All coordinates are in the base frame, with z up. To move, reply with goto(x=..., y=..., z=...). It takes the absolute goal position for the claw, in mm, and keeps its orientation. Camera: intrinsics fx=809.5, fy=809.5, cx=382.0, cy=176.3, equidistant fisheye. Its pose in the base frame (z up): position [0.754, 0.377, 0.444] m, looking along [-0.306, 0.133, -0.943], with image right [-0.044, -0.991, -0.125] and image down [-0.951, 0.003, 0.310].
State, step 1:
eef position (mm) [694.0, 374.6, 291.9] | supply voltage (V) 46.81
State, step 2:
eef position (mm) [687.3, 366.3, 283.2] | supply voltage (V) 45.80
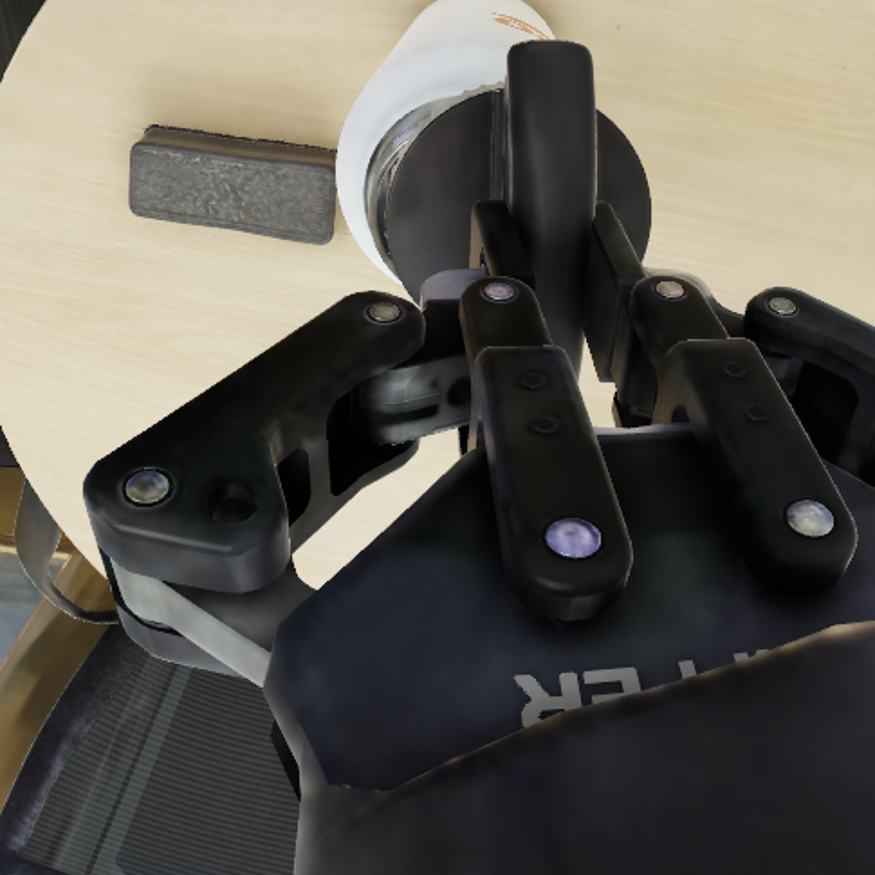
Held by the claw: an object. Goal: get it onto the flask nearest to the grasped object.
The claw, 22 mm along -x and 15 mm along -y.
goto(x=665.3, y=351.3, z=283.2)
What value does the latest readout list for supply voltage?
45.80 V
